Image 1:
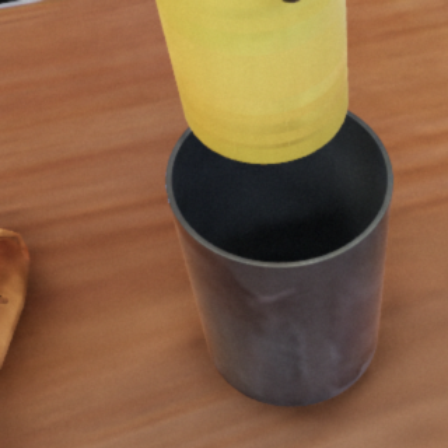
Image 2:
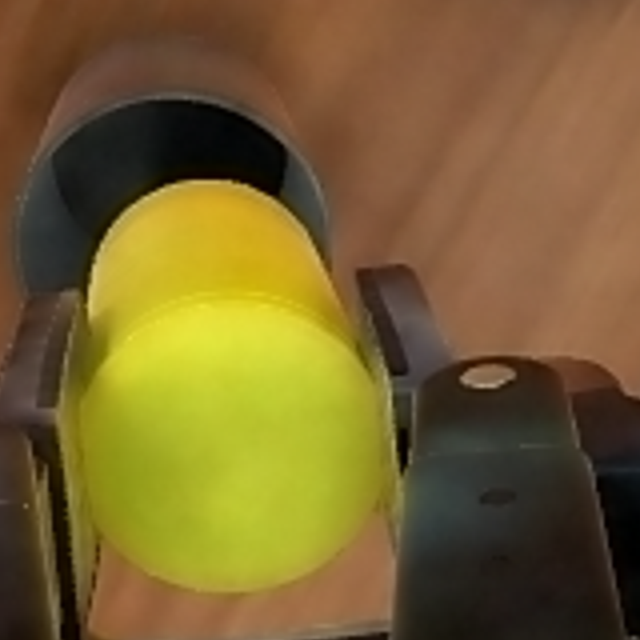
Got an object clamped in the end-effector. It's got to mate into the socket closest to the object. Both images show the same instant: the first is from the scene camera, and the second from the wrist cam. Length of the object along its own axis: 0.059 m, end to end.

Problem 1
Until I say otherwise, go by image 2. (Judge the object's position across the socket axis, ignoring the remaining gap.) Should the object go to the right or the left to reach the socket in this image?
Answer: The left
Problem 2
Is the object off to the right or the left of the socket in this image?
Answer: The right
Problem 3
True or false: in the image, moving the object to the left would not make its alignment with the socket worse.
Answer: True
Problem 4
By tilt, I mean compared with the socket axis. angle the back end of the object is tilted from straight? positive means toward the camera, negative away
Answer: +2°
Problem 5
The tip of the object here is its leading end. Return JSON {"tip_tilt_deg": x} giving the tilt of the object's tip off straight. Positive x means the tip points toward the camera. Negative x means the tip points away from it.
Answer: {"tip_tilt_deg": -2}
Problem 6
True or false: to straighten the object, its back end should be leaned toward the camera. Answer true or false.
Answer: false
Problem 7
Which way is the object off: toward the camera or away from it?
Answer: Away from the camera, 2 mm.
